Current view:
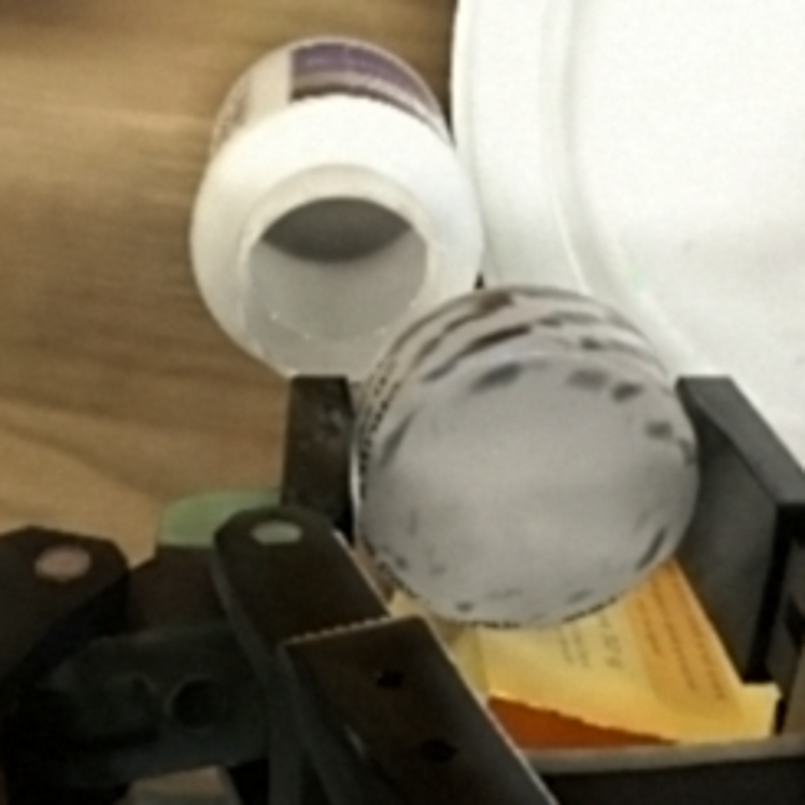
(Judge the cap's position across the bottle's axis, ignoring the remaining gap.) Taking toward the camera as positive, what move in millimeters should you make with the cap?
8 mm

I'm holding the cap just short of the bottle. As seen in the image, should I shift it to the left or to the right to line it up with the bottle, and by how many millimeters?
To the left, 18 mm

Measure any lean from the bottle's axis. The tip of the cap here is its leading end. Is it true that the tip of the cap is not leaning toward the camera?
No

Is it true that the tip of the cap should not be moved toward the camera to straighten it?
Yes

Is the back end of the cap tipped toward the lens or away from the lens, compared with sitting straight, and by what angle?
Away from the lens, 6°
